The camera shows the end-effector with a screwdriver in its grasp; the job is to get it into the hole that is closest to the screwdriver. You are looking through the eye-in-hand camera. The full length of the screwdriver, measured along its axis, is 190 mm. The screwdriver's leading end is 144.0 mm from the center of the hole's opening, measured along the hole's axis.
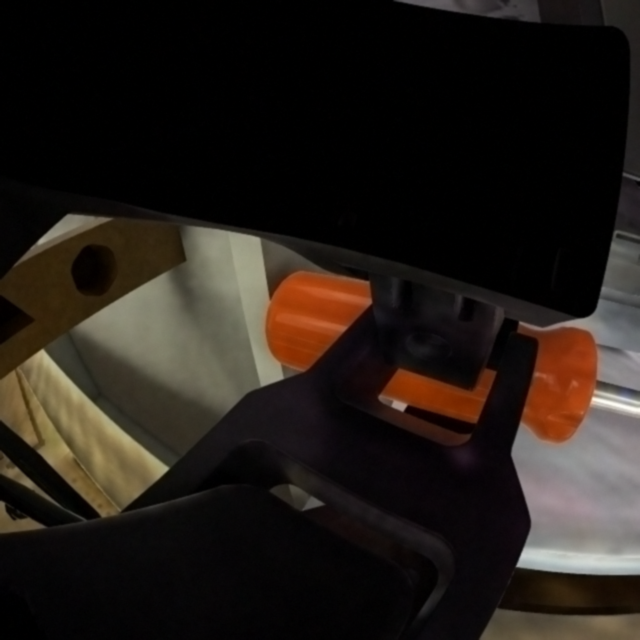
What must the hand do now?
Move the screwdriver 2 mm to the near side. Then guide it straight in.
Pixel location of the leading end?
(288, 315)
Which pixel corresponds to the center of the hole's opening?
(95, 270)
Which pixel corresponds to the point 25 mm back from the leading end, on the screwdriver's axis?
(362, 334)
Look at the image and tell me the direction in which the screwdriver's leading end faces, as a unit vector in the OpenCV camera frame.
[-0.87, -0.22, 0.45]
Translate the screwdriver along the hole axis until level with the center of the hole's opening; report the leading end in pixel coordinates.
(97, 271)
